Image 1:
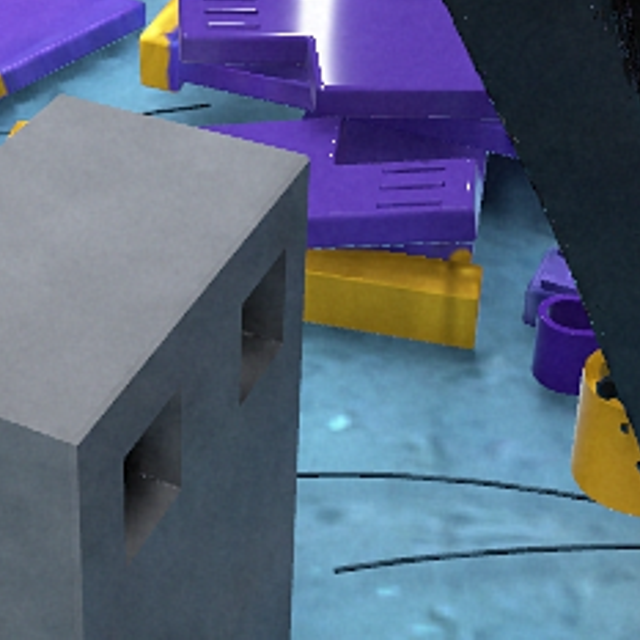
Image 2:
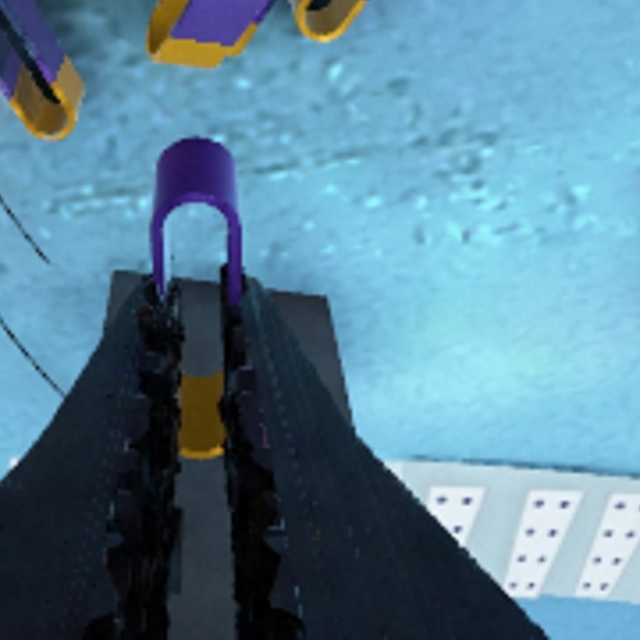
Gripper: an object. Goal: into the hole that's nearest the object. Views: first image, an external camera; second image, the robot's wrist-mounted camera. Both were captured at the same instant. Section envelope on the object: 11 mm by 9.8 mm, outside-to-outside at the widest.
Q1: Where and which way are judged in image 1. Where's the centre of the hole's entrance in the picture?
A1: (263, 325)

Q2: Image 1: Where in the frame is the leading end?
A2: (576, 417)

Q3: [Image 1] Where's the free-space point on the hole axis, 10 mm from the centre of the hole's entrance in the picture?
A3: (359, 355)

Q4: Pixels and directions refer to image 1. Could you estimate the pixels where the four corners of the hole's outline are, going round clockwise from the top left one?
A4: (286, 246), (283, 344), (239, 406), (241, 304)

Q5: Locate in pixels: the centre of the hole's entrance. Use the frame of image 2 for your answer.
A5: (146, 544)

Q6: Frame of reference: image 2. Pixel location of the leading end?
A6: (200, 420)

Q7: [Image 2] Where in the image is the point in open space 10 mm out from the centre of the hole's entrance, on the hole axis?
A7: (156, 500)

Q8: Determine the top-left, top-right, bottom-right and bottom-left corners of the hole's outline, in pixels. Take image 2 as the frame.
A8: (114, 500), (183, 507), (181, 594), (104, 586)

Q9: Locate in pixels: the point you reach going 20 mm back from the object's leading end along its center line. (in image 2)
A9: (198, 302)

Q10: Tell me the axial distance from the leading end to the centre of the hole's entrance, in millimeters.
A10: 31.0

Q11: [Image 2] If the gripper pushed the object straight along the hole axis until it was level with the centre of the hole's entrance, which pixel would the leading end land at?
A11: (165, 568)

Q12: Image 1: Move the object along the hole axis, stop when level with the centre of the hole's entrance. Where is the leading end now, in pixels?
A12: (251, 317)

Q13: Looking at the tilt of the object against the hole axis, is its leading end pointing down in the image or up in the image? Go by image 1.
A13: Down

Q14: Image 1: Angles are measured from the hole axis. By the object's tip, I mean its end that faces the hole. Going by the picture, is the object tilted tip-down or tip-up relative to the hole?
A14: tip-down

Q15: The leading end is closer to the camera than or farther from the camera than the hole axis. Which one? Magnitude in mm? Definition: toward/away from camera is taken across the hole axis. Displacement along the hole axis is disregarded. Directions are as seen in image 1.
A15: 4.2 mm closer

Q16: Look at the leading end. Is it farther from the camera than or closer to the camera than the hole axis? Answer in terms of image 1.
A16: Closer

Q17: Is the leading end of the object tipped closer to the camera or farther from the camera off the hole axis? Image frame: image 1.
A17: Closer

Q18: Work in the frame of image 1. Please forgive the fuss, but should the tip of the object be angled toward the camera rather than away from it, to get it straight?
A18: No
